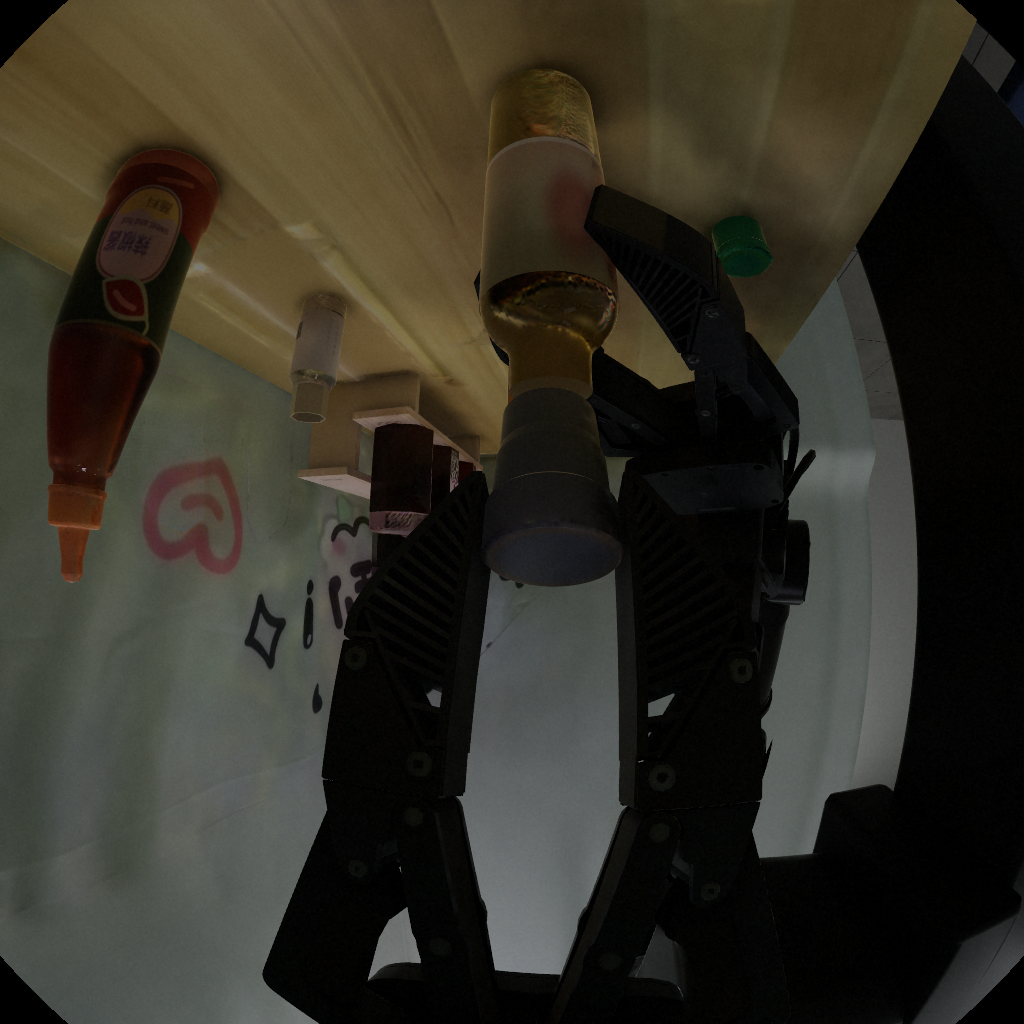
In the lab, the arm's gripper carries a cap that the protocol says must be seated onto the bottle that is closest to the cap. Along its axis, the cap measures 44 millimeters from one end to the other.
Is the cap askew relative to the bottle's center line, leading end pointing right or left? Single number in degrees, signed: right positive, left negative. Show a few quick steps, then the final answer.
Leading end at (549, 420)
30 mm back along its center line: (550, 509)
If it were straight, that would be at (549, 525)
The difference has a component of 0.4 px right
At about 3.84 px/mm, that's 0.4 / 3.84 = 0.1 mm
Its tail end leans asin(0.1 / 30) = 0° that way
=> 0

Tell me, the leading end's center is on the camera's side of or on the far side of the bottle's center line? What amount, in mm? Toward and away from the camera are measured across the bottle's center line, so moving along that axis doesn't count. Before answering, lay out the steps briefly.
Leading end at (549, 420), bottle at (550, 392)
Gap along the axis ≈ 10.3 mm
Pushed straight on, it lands at (549, 386)
Its miss has a component of 5.6 px towards the camera
Scale that way ≈ 1.24 px/mm
Offset = 5.6 / 1.24 = 4.5 mm
=> Camera's side, 4.5 mm

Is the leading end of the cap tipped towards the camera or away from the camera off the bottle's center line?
Away

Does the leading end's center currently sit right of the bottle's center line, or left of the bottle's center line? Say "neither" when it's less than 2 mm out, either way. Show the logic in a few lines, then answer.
Leading end at (549, 420), bottle at (550, 392)
Gap along the axis ≈ 10.3 mm
Pushed straight on, it lands at (549, 386)
Its miss has a component of 1.7 px left
Scale that way ≈ 3.39 px/mm
Offset = 1.7 / 3.39 = 0.5 mm
=> neither
